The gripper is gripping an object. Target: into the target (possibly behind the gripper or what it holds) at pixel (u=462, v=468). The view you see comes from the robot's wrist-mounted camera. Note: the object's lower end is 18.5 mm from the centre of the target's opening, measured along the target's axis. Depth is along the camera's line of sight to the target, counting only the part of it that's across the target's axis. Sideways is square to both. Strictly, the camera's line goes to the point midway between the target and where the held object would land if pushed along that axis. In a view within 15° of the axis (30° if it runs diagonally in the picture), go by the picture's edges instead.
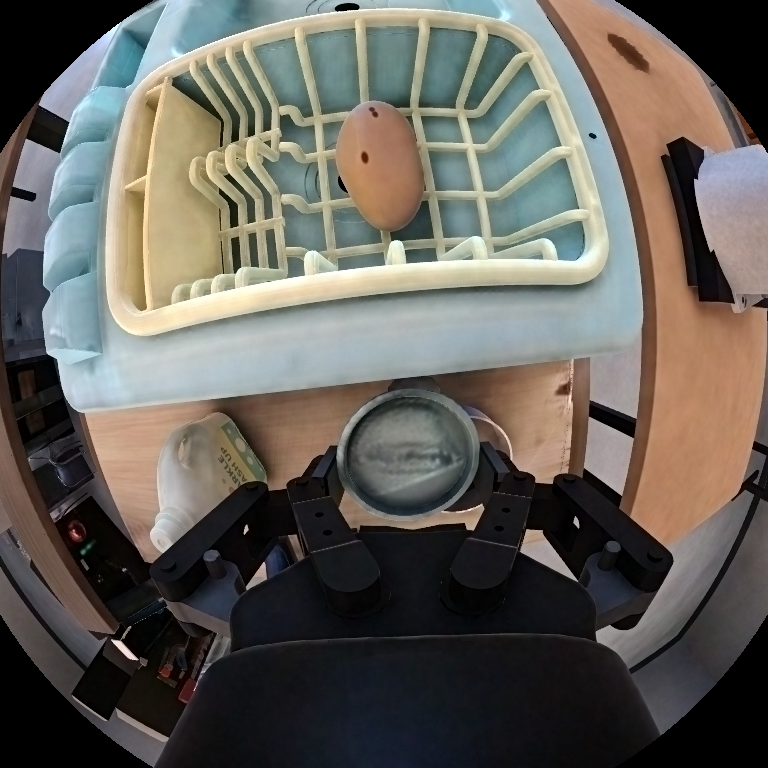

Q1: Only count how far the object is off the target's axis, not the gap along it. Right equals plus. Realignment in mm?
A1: 21.9 mm
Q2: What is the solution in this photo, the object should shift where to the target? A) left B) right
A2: B
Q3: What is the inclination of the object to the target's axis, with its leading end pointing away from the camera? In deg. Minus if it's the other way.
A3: 1
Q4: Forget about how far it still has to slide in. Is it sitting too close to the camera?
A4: Yes
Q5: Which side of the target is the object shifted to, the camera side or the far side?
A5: The camera side, 31.7 mm.
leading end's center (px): (408, 453)
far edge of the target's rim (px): (479, 505)
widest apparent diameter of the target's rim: 105 px
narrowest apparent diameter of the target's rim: 88 px
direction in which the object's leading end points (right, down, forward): [-0.05, -0.18, 0.98]
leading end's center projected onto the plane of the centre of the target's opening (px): (403, 439)
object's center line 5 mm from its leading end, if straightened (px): (409, 458)
